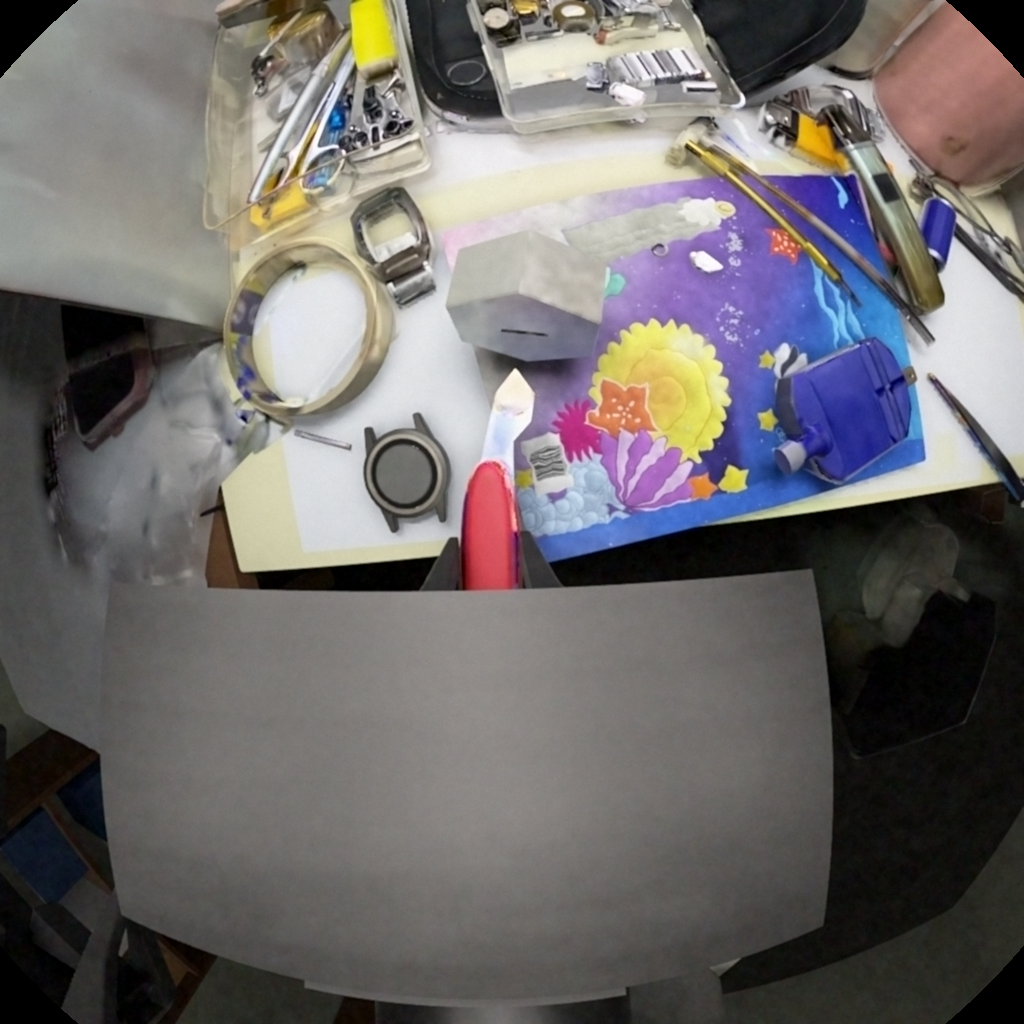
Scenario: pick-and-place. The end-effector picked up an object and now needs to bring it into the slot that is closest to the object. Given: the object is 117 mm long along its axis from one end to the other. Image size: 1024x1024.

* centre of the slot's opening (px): (523, 332)
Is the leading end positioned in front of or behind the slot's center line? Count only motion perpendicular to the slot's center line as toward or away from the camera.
behind
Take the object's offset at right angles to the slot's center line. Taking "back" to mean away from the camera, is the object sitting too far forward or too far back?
too far back
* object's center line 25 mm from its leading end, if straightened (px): (504, 441)
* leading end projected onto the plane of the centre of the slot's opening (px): (520, 340)
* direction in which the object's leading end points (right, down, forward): [0.07, -0.96, -0.26]
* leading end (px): (515, 368)
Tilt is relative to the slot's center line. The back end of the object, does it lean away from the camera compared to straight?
Yes
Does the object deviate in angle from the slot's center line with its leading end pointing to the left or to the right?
left
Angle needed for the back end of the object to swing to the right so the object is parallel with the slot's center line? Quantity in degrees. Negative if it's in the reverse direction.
-5
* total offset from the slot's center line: 8 mm
